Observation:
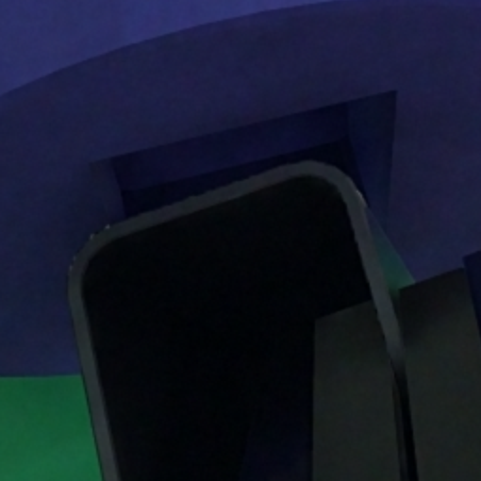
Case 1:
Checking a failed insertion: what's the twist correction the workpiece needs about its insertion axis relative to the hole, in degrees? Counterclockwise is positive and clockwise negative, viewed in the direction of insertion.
-12°
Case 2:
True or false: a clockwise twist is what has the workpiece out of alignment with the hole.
False
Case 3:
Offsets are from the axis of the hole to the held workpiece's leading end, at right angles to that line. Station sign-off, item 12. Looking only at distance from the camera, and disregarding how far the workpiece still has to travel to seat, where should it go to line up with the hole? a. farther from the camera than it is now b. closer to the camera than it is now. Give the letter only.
a
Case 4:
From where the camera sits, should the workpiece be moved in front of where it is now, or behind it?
behind
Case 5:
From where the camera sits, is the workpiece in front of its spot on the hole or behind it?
in front
